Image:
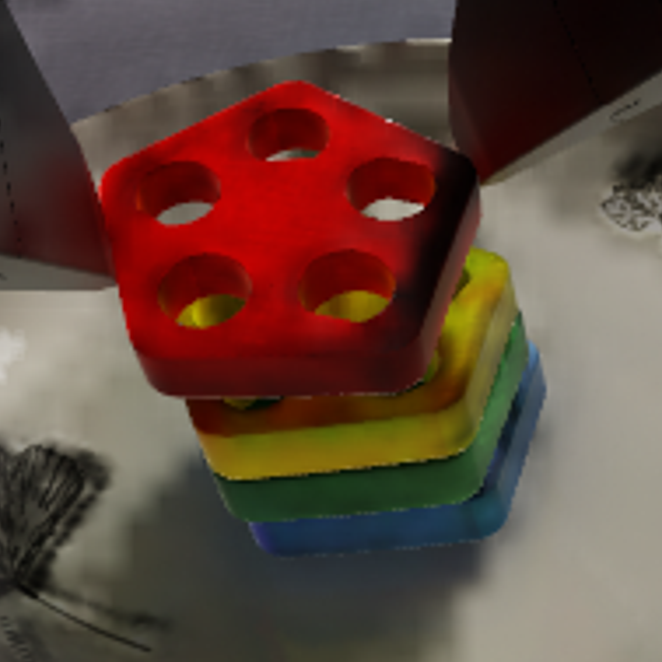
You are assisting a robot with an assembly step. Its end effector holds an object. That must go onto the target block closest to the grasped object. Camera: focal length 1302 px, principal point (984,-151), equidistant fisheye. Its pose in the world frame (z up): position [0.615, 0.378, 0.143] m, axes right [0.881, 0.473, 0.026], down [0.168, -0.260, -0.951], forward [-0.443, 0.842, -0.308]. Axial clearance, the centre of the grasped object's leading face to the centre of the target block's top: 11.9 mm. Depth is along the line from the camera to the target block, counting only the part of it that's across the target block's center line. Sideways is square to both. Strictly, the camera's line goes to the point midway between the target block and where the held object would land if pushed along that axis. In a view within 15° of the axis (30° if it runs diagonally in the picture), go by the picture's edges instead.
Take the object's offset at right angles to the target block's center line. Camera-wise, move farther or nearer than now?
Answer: Farther

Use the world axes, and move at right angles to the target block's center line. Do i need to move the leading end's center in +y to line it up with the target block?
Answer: yes

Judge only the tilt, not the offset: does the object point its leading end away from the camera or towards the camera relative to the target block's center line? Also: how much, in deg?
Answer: 13 degrees away

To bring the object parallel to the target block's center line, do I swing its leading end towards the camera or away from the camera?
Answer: towards

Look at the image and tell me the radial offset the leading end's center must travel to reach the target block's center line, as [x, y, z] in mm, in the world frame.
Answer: [-0.7, 3.8, 0.0]

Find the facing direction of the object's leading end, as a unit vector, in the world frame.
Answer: [-0.20, 0.08, -0.98]

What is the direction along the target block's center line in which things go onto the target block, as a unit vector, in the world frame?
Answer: [0.00, 0.00, -1.00]

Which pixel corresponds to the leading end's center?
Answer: (290,259)

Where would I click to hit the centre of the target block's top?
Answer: (328,314)

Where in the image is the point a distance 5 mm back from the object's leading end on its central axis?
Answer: (284,233)

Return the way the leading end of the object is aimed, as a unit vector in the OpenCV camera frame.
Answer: [-0.17, 0.87, 0.46]

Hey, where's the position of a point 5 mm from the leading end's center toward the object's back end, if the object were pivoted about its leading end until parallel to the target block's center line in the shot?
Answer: (282,228)

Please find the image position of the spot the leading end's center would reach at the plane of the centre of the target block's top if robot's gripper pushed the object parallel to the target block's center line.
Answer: (310,328)
